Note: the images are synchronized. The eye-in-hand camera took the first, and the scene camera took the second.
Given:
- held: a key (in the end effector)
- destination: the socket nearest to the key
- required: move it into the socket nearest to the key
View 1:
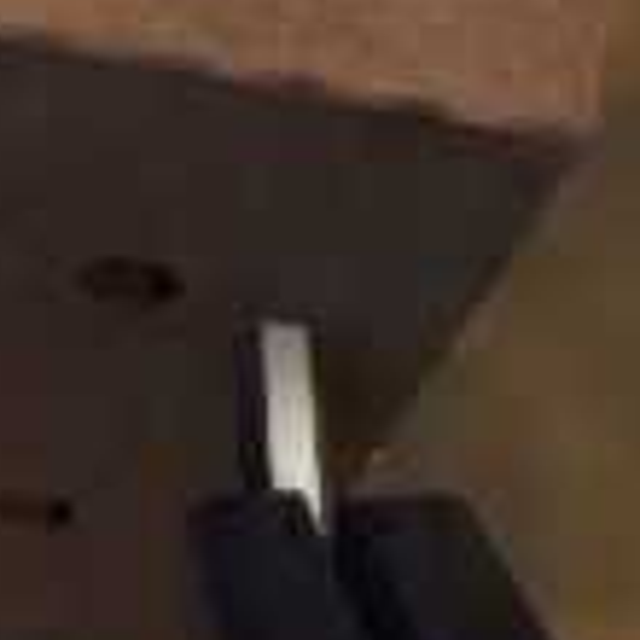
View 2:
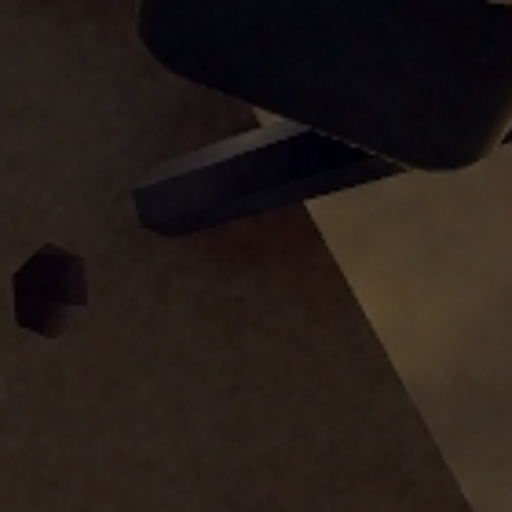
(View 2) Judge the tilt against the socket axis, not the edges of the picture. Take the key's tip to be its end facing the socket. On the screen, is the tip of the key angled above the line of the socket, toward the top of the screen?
No

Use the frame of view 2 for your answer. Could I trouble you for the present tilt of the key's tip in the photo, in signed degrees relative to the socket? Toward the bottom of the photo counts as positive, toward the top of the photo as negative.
+13.2°

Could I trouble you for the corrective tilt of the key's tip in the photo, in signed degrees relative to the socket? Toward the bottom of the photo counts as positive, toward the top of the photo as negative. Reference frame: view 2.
-13.2°

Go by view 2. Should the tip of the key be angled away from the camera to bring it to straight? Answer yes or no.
no

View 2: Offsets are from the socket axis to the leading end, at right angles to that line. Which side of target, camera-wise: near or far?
Far.

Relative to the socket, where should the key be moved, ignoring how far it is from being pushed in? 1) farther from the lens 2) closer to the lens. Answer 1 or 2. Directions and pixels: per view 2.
2

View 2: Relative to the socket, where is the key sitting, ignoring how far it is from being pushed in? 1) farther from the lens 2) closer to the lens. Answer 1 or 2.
1

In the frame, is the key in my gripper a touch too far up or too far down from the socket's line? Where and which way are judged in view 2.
up

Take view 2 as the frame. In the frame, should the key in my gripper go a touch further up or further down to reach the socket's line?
down

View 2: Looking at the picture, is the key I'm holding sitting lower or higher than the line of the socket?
higher
